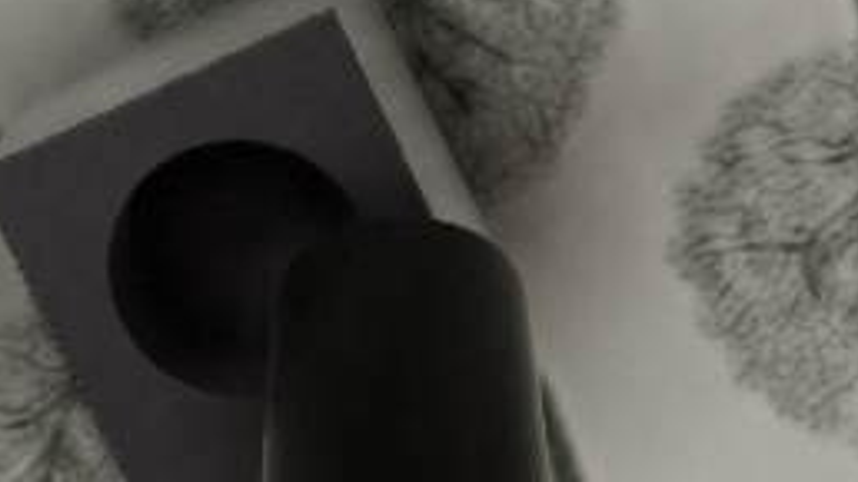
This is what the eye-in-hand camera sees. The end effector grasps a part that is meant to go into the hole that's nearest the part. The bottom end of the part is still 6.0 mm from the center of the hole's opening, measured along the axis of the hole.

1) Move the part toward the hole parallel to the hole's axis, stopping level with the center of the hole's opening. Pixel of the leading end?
(401, 287)
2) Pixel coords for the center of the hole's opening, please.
(239, 269)
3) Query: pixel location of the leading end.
(400, 313)
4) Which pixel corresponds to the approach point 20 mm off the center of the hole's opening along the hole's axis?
(209, 363)
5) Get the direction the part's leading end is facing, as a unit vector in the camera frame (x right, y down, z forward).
[0.01, -0.51, 0.86]
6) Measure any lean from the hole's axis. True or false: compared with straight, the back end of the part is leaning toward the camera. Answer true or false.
false
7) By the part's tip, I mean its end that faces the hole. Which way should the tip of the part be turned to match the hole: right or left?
Right
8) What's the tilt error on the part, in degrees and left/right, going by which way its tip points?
6° left
